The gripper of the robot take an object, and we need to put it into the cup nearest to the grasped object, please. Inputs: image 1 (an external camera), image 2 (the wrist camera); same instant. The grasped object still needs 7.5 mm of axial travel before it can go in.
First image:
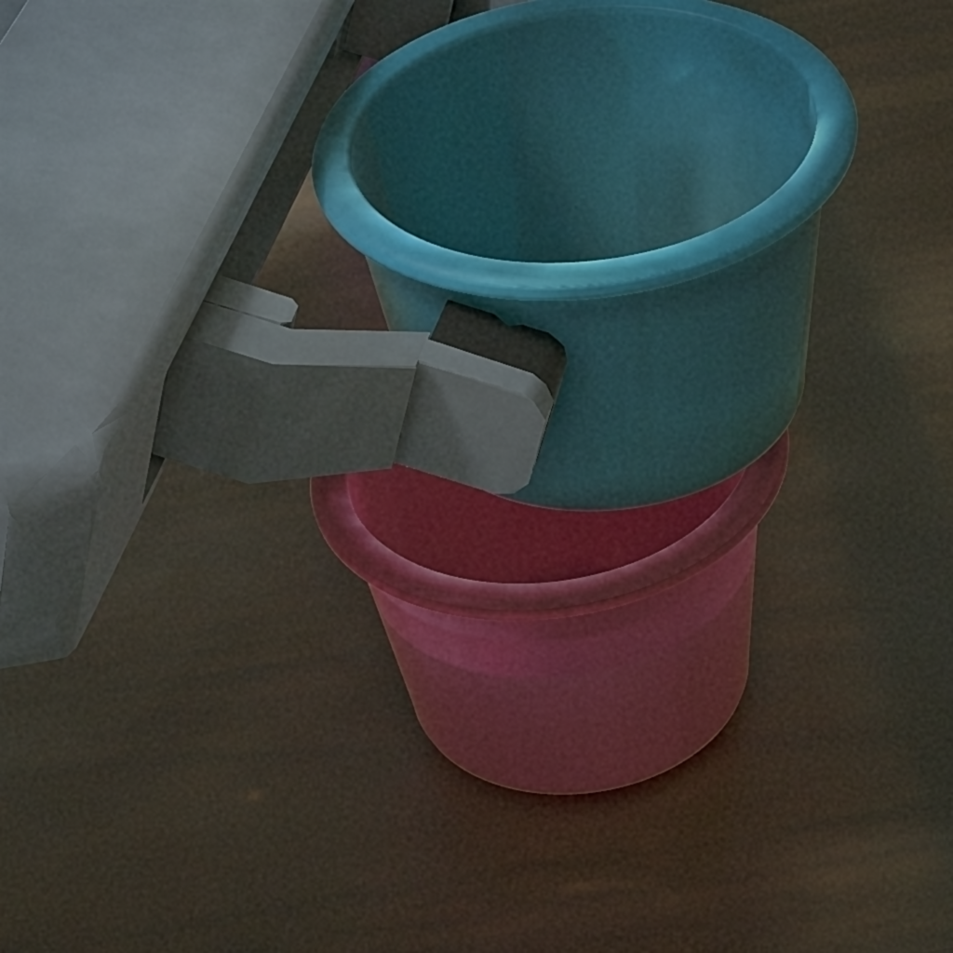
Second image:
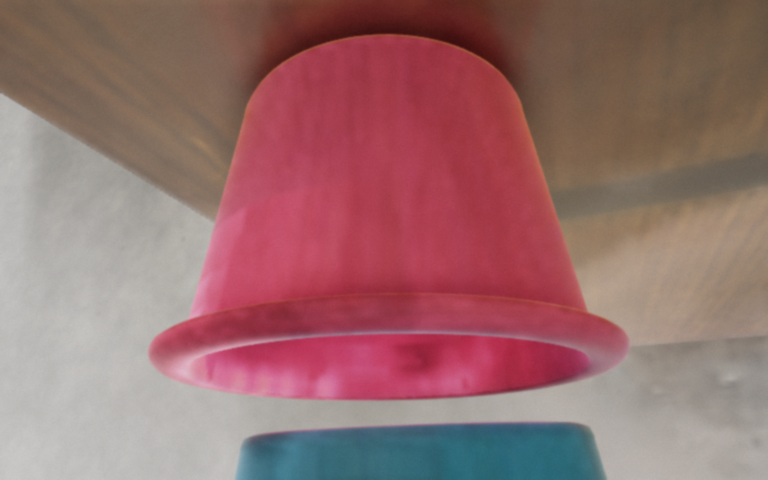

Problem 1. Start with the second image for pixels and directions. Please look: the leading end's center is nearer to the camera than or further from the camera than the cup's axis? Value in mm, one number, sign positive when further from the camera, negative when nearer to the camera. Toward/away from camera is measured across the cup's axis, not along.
9.5
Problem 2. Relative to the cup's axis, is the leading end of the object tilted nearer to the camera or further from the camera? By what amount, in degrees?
Nearer, 1°
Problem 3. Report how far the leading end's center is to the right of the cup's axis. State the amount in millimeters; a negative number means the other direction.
3.9
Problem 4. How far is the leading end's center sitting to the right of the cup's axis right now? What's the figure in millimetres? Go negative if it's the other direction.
3.9
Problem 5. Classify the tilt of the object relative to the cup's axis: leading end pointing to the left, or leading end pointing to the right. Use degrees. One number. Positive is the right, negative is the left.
-1
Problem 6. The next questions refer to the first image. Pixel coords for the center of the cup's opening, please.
(546, 447)
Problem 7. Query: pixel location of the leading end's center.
(609, 393)
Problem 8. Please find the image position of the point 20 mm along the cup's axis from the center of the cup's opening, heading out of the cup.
(530, 338)
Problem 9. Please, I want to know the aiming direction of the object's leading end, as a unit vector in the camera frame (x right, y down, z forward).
[0.11, 0.78, 0.61]
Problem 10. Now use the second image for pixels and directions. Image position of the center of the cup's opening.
(388, 378)
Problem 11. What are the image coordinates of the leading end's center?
(414, 431)
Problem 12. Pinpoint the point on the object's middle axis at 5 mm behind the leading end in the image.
(415, 463)
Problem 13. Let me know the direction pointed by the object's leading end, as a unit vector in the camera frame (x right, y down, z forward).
[-0.03, -0.92, 0.38]
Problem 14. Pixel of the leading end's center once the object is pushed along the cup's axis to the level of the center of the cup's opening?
(412, 385)
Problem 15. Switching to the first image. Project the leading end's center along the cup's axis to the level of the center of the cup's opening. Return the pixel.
(615, 433)
